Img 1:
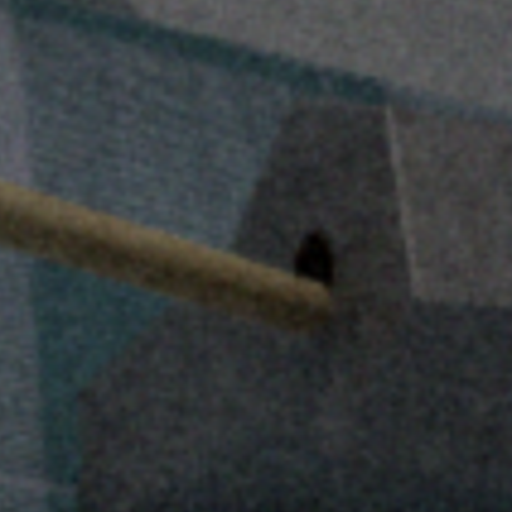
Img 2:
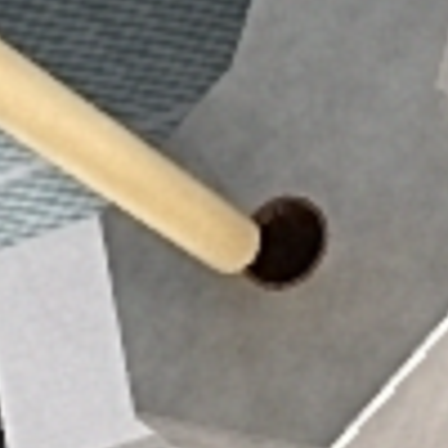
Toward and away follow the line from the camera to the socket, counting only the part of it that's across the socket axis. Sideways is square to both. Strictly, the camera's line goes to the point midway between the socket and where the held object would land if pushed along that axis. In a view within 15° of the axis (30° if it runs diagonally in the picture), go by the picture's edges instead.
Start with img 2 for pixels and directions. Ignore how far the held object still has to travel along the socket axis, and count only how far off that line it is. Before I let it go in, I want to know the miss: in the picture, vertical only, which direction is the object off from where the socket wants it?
Down
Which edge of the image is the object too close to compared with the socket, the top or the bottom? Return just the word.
bottom
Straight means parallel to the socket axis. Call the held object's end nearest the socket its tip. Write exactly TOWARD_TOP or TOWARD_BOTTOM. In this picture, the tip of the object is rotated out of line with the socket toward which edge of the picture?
TOWARD_TOP
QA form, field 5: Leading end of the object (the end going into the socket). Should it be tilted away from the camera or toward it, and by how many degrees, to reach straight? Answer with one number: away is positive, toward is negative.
-11°
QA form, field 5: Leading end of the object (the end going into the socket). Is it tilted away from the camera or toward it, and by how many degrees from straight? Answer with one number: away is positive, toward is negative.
11°
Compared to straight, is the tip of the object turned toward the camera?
No
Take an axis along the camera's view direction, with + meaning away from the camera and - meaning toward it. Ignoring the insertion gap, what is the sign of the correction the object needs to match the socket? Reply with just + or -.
-
